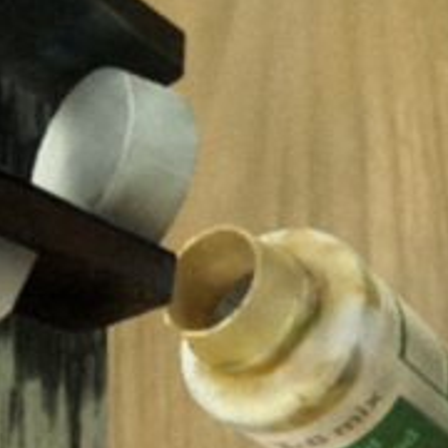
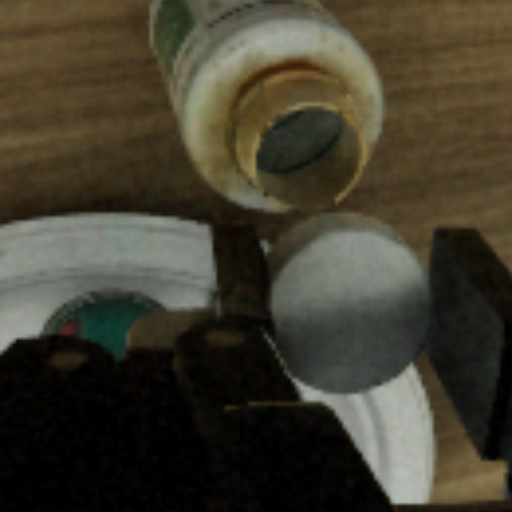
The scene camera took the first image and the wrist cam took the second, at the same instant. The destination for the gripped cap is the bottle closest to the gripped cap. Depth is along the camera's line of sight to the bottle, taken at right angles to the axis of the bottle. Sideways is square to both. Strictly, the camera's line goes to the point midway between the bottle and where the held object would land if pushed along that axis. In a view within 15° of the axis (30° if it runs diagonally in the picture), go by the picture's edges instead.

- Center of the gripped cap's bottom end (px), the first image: (140, 183)
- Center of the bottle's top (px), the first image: (207, 279)
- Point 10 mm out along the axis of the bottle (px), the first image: (174, 255)
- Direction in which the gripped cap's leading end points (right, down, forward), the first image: [0.82, 0.21, 0.53]
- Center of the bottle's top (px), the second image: (309, 158)
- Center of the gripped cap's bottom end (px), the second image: (337, 295)
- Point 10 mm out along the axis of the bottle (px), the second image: (322, 180)
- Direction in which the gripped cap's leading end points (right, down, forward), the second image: [-0.03, -0.15, 0.99]
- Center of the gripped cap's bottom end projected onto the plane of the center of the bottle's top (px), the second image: (295, 209)
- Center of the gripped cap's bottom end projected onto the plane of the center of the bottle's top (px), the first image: (256, 274)

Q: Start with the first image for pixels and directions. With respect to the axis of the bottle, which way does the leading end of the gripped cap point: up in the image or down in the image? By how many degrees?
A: Up, 13°

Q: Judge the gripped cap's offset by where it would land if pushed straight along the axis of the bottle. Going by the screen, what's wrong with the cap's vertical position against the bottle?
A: It's high

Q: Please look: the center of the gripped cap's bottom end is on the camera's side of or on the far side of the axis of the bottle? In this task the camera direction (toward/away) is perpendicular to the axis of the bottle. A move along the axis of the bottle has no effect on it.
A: Camera's side

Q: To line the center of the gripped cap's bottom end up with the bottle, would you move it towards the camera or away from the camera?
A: Away

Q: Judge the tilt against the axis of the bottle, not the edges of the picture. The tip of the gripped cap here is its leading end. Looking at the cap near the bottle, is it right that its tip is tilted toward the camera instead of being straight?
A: Yes

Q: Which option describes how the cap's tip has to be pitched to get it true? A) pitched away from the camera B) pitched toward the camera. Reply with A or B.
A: A

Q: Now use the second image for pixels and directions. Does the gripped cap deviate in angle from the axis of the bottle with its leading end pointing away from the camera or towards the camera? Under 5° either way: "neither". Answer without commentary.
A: Away

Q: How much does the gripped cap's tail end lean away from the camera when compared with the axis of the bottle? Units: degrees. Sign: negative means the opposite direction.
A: -15
